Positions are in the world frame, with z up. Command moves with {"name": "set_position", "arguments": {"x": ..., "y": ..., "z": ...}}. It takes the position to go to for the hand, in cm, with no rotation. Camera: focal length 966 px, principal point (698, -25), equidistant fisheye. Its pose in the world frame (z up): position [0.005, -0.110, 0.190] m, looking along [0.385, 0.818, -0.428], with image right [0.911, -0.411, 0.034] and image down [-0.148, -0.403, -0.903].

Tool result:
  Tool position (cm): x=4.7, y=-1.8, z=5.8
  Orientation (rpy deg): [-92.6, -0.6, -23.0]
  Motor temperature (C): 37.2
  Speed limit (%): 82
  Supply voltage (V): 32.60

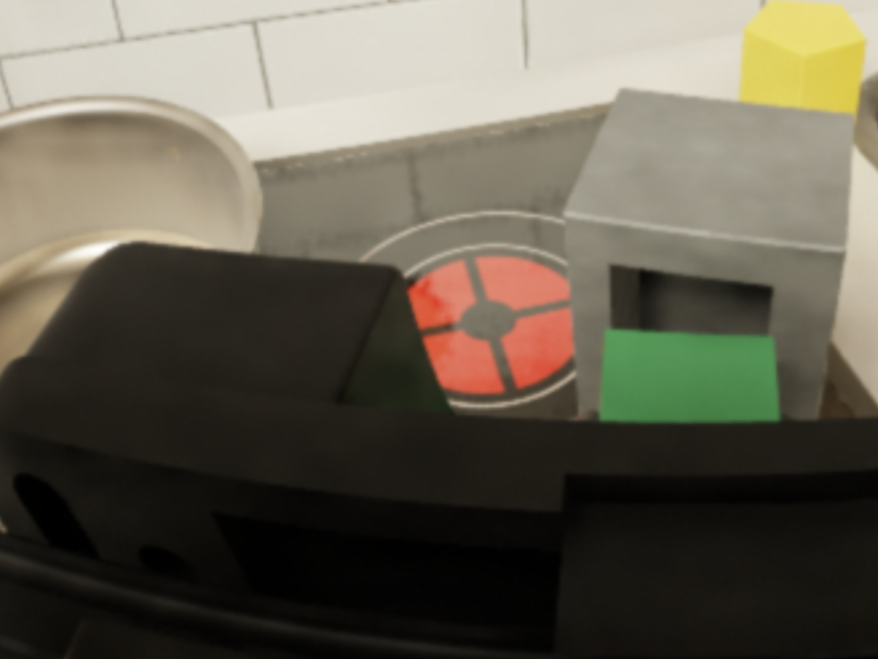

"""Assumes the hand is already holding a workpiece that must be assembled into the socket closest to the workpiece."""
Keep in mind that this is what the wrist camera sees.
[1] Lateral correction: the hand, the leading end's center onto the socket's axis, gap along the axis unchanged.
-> {"name": "set_position", "arguments": {"x": 4.7, "y": -1.8, "z": 5.8}}

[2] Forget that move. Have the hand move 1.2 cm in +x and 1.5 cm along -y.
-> {"name": "set_position", "arguments": {"x": 5.9, "y": -3.3, "z": 5.8}}
